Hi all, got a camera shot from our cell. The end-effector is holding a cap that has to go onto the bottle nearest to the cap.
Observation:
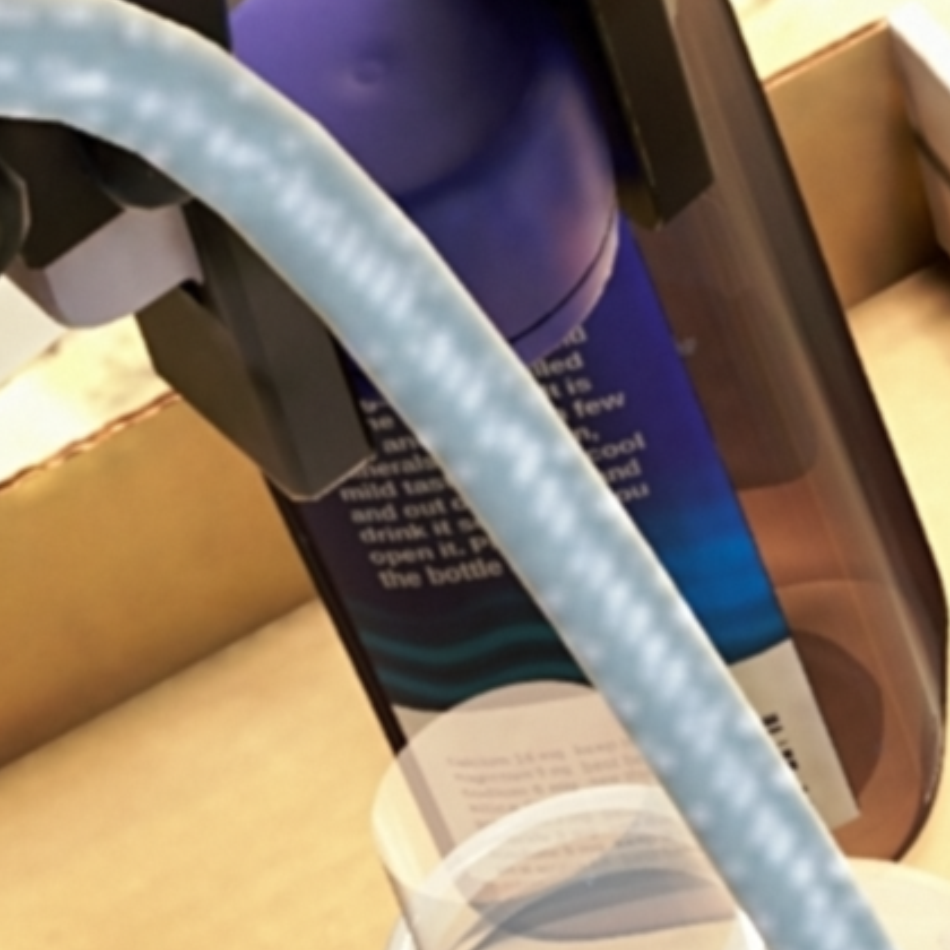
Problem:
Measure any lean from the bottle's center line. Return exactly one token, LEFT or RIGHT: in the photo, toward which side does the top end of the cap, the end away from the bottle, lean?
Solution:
RIGHT

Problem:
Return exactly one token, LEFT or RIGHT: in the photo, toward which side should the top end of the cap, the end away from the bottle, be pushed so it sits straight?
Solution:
LEFT

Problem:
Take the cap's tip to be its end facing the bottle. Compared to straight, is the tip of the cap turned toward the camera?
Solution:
No

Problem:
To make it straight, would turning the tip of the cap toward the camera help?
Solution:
Yes

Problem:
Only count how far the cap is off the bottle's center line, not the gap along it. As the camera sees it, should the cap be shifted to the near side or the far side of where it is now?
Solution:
the near side

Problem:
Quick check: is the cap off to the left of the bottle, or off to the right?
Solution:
It's off to the right.

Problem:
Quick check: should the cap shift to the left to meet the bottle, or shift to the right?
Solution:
It should shift to the left.
